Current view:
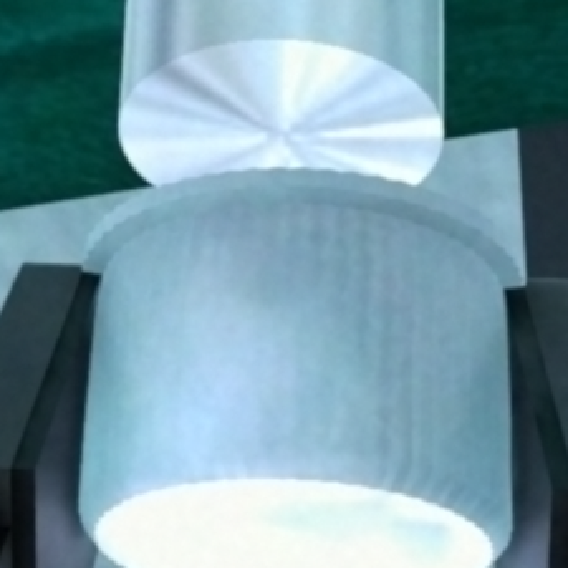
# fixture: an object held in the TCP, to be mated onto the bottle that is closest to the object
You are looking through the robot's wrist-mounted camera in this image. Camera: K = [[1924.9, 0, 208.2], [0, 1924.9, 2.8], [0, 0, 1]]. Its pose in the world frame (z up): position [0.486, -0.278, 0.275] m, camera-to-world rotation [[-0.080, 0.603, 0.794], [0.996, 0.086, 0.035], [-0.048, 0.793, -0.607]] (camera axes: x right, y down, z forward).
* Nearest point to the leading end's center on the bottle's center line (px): (277, 244)
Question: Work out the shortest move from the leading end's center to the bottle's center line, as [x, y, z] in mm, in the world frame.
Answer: [-4.1, -2.5, 0.0]
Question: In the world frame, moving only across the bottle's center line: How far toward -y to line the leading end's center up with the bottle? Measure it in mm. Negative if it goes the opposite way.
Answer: 2.5
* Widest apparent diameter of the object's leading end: 439 px
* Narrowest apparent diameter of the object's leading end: 192 px
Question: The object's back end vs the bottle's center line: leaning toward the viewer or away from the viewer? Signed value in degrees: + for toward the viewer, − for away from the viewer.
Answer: -4
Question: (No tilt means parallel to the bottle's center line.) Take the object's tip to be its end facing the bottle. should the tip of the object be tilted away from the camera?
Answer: yes
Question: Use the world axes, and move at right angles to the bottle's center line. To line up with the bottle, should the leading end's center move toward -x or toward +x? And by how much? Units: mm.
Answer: -x, 4.1 mm
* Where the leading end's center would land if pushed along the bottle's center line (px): (304, 168)
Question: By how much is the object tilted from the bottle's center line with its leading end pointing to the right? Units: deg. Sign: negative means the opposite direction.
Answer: 1
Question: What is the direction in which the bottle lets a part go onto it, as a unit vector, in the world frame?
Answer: [0.00, 0.00, -1.00]
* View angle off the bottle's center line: 57°
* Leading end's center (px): (302, 272)
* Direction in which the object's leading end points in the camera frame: [0.06, -0.83, 0.55]
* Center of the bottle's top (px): (280, 139)
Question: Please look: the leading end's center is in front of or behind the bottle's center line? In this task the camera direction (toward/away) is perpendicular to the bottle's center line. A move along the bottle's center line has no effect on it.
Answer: Behind
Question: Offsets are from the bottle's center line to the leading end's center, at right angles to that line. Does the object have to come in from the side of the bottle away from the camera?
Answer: Yes
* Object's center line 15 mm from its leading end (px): (296, 455)
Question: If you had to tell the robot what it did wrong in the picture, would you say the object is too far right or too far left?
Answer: I'd say it's too far right.
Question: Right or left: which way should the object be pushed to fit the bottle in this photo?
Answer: It should be pushed to the left.
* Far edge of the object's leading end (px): (299, 359)
